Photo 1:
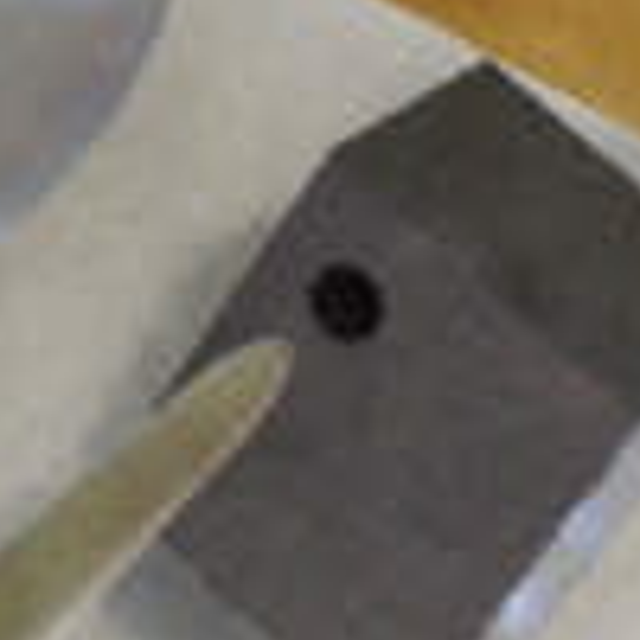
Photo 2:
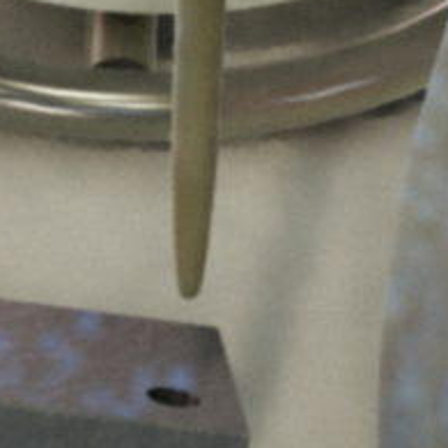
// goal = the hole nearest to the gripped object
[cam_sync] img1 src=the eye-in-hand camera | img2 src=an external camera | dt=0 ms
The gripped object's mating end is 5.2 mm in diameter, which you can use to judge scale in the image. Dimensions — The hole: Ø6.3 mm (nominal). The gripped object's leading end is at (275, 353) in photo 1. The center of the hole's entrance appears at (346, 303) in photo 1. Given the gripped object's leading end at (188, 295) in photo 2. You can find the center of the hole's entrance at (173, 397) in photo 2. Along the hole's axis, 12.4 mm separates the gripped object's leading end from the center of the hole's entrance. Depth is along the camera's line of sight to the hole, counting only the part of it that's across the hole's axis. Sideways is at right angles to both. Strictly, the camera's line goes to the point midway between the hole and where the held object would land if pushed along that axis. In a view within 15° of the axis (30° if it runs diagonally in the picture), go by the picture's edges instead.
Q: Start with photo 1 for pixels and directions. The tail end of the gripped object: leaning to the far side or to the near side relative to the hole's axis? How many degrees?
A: 20.4 deg to the near side

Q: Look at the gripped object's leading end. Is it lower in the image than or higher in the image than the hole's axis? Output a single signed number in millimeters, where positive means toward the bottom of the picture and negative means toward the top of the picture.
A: 0.2
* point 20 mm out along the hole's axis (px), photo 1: (221, 385)
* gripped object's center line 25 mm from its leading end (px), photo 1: (213, 413)
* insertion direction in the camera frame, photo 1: [0.40, -0.19, 0.90]
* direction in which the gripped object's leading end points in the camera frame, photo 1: [0.09, -0.03, 1.00]
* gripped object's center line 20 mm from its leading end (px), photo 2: (194, 151)
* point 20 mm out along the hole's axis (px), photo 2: (202, 231)
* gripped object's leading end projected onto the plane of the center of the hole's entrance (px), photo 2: (170, 397)
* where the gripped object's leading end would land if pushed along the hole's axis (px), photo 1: (351, 304)

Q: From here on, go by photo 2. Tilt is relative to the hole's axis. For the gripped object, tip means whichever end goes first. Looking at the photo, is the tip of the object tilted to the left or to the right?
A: To the right.

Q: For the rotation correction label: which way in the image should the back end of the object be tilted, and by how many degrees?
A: Right, 6.1°
